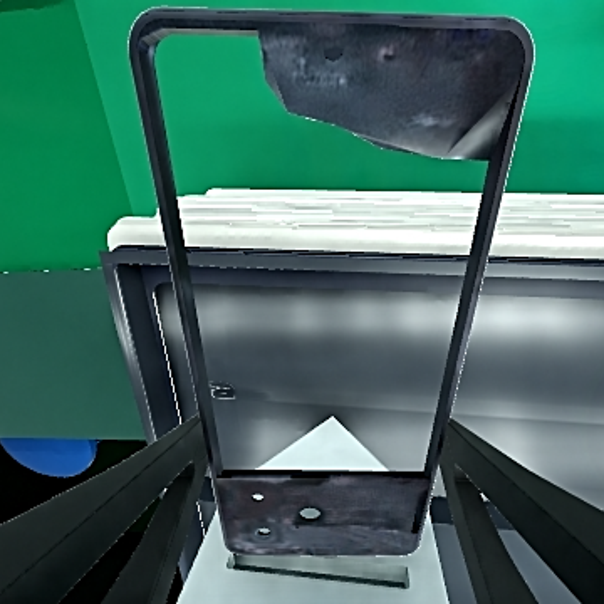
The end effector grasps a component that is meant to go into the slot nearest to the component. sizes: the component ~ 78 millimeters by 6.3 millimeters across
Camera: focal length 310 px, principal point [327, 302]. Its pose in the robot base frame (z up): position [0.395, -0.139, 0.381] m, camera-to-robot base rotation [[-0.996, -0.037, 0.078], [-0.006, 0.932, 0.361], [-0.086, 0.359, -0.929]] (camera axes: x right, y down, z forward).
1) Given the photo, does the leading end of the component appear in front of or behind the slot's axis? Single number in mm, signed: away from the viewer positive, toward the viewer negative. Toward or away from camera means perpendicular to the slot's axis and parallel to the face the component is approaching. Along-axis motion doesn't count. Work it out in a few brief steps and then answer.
Leading end at [322, 549], slot at [316, 567]
Gap along the axis ≈ 16.8 mm
Pushed straight in, it lands at [322, 574]
Its miss has a component of 6.7 px toward the viewer
Scale that way ≈ 2.68 px/mm
Offset = 6.7 / 2.68 = 2.5 mm
Final answer: -2.5
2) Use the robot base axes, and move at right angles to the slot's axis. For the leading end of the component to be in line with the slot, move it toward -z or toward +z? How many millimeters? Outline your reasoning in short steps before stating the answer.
Move to the right ≈ -2.4 mm, along [-0.99, 0.00, -0.12]
Move away from the viewer ≈ 2.5 mm, along [0.12, 0.00, -0.99]
z: -2.4 × -0.12 + 2.5 × -0.99 = -2.2 mm
Final answer: -z, 2.2 mm
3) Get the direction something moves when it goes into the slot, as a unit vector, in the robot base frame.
[0.00, 1.00, 0.00]
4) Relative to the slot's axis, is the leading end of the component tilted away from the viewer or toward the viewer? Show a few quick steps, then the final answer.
Leading end at [322, 549]
50 mm back along its center line: [323, 464]
If it were straight, that would be at [322, 458]
The difference has a component of 6.0 px toward the viewer
At about 2.39 px/mm, that's 6.0 / 2.39 = 2.5 mm
Its tail end leans asin(2.5 / 50) = 3° that way, so its leading end points away from the viewer
Final answer: away
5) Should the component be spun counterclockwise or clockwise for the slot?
Clockwise
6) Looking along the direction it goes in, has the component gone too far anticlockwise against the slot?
Yes
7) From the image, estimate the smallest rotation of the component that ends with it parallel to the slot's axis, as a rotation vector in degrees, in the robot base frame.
[3, 0, 1]
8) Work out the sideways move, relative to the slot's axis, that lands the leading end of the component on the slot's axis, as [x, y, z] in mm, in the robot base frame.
[2.7, 0.0, -2.2]
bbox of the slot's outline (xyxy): [224, 548, 410, 589]
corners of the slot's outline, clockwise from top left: [231, 548], [407, 566], [410, 589], [224, 568]
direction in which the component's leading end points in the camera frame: [-0.02, 0.91, 0.41]
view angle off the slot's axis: 28°
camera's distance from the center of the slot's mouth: 18.0 cm
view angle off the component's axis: 27°
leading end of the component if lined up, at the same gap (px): [316, 542]
